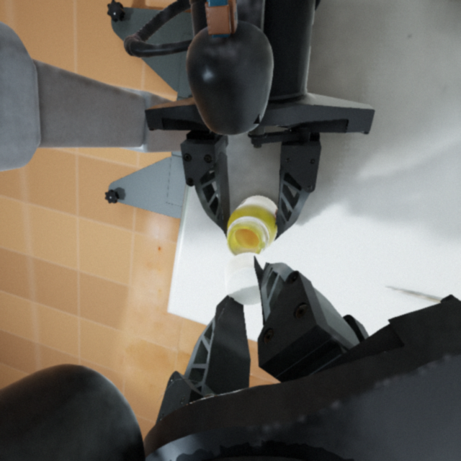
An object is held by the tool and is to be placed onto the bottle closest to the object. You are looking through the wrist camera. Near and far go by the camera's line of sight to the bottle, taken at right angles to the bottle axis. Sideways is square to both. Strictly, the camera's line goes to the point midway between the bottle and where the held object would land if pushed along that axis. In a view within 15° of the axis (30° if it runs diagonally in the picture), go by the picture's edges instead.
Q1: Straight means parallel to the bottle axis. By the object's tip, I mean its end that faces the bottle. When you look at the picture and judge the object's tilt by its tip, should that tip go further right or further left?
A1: The tip should go further right.
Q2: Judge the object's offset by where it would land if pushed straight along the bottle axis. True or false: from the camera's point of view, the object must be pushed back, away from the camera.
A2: False
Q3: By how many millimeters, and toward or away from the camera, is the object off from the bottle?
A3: 14 mm away from the camera.
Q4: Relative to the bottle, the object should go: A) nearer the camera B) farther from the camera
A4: A
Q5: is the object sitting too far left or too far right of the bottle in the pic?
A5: too far right
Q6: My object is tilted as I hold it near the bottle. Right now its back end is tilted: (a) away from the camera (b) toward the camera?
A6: a
